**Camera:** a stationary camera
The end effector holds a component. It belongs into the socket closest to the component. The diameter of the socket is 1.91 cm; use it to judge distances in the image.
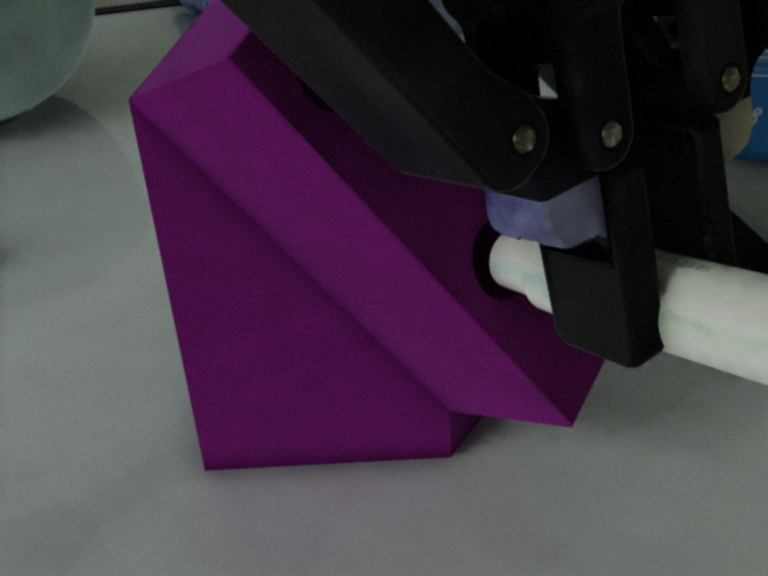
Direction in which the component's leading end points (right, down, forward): [-0.55, -0.21, 0.81]
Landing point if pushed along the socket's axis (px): (502, 258)
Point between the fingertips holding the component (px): (646, 320)

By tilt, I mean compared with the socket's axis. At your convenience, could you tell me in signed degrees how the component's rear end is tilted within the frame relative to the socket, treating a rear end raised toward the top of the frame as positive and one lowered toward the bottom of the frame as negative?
-12.5°

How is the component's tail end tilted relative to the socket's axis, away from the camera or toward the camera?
Toward

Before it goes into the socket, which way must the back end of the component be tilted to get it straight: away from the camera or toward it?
The back end must be tilted 4.3° away from the camera.
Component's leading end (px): (509, 257)
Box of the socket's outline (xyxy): [472, 215, 532, 300]
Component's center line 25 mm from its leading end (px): (591, 280)
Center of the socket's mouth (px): (503, 258)

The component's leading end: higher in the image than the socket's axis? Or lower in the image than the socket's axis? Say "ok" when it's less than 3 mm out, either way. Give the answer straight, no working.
ok

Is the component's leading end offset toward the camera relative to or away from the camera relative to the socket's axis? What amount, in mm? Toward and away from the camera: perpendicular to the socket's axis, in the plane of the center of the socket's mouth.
Toward, 0.3 mm

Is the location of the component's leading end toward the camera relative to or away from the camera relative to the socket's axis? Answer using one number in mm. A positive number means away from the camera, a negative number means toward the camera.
-0.3
